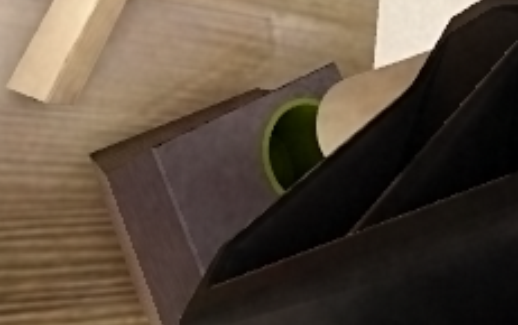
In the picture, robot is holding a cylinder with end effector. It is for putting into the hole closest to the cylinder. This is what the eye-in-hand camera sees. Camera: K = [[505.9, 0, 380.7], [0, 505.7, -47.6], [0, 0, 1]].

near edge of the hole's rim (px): (271, 167)
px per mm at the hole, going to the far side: 2.4
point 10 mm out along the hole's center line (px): (326, 144)
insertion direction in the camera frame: [-0.64, 0.46, 0.61]
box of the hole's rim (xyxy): [268, 104, 347, 202]

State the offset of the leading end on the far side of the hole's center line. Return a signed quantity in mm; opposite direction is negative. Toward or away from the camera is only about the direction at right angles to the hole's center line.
-3.3

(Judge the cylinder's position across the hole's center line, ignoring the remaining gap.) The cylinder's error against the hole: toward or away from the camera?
Toward
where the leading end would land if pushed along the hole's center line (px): (301, 149)

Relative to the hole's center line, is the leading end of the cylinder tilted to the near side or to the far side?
far side

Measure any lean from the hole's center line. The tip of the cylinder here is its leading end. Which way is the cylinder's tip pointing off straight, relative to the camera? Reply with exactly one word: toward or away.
away
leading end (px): (358, 125)
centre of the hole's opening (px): (310, 150)
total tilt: 11°
